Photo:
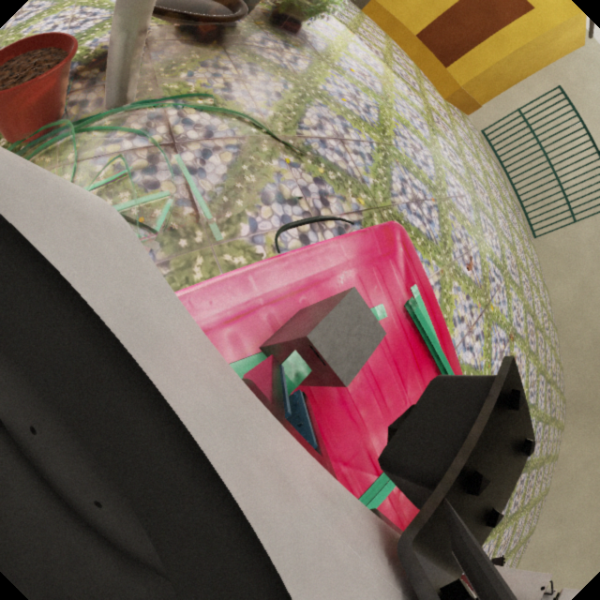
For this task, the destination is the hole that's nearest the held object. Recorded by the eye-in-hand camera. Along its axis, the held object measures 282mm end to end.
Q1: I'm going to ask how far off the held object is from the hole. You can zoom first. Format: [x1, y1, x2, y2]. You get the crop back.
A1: [260, 300, 360, 400]
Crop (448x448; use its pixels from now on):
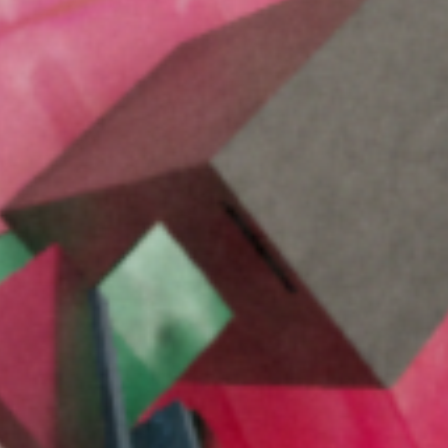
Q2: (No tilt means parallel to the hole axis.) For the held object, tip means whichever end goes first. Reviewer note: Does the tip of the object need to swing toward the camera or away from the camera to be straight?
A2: The tip needs to swing 4° toward the camera.
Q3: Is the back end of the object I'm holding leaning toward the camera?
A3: Yes.
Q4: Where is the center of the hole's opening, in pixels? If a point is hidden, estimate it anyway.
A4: [258, 246]
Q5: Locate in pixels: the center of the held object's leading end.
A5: [195, 269]
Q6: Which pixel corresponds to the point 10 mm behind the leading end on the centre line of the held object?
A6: [146, 323]
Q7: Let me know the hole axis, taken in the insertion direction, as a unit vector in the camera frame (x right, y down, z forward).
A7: [0.63, -0.56, 0.54]
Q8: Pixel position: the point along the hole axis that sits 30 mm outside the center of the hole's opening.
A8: [106, 410]
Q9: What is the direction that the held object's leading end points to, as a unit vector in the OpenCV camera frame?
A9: [0.59, -0.54, 0.60]
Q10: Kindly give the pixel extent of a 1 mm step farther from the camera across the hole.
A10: 3.5
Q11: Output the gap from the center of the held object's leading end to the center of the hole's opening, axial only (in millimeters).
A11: 9.4
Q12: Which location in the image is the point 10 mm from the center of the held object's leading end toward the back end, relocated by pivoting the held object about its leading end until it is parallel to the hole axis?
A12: [143, 324]
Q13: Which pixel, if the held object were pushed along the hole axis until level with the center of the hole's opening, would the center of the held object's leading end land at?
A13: [240, 221]
